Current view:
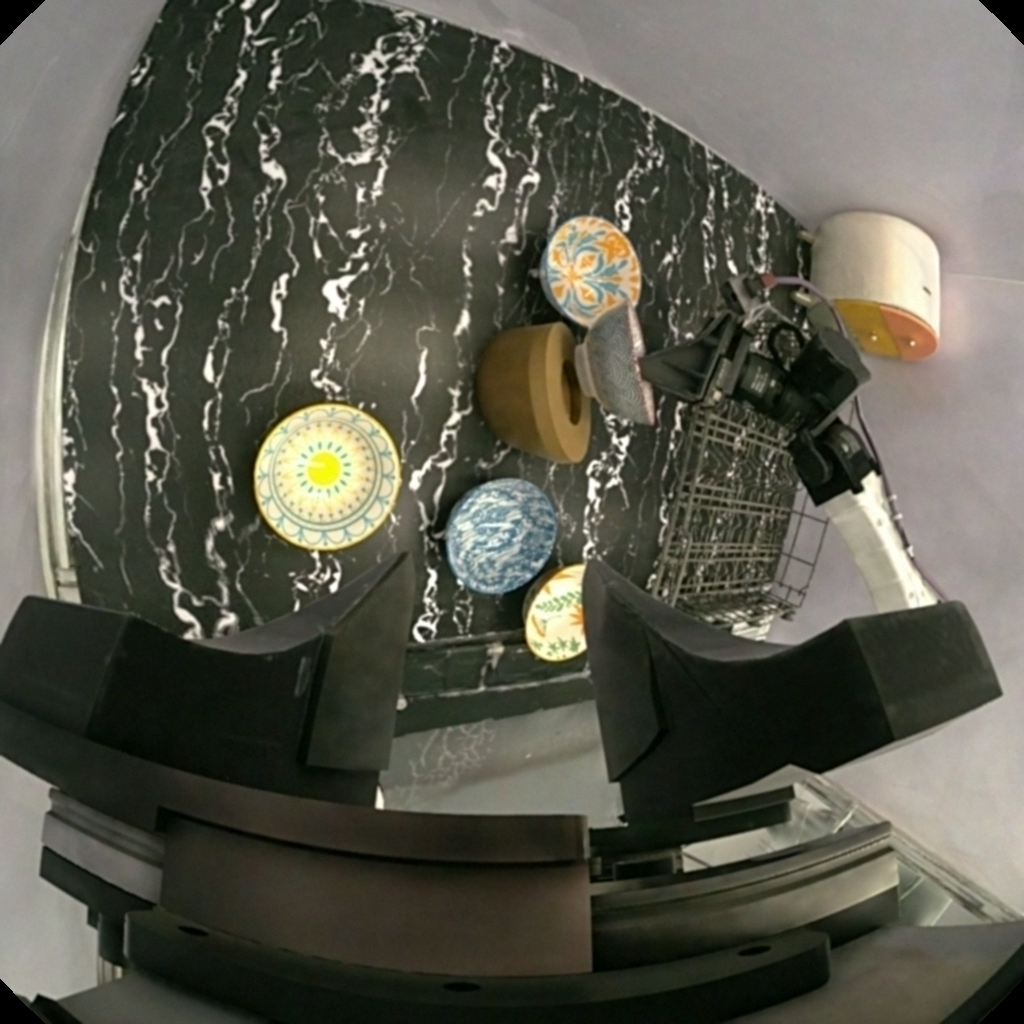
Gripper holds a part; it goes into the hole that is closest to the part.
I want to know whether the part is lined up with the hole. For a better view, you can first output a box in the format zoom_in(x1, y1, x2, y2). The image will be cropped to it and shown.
zoom_in(500, 250, 690, 440)
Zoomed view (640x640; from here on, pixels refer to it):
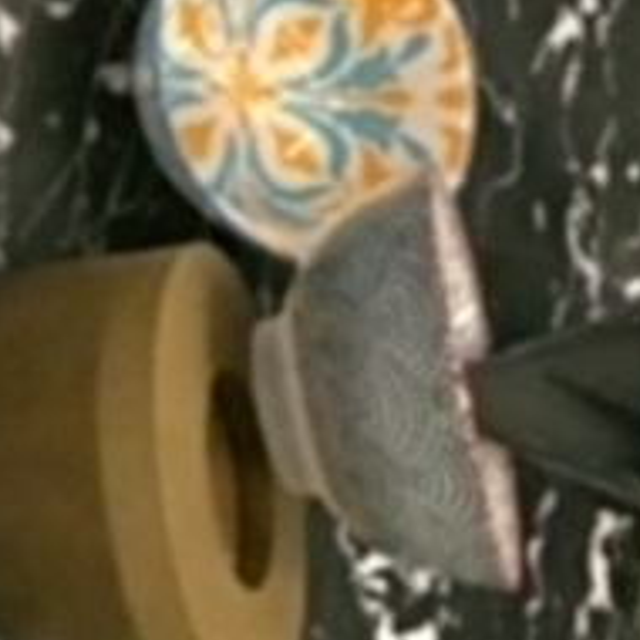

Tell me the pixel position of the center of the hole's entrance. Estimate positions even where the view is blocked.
[241, 477]

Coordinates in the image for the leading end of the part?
[276, 408]

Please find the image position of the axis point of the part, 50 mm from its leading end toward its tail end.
[452, 377]

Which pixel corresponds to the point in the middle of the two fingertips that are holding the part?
[441, 361]

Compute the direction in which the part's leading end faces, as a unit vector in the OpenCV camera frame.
[-0.92, 0.10, 0.38]

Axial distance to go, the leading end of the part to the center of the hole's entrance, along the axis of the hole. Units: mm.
9.9 mm

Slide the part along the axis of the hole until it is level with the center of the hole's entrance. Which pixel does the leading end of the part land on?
[242, 413]

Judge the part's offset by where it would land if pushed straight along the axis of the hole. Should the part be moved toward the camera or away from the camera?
toward the camera

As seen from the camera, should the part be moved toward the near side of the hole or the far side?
near

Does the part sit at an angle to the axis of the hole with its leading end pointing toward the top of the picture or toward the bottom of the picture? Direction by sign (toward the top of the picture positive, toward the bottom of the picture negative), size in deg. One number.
-3

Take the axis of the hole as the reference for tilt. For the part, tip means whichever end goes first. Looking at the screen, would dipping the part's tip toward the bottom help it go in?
No

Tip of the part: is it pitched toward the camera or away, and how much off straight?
Toward, 3°
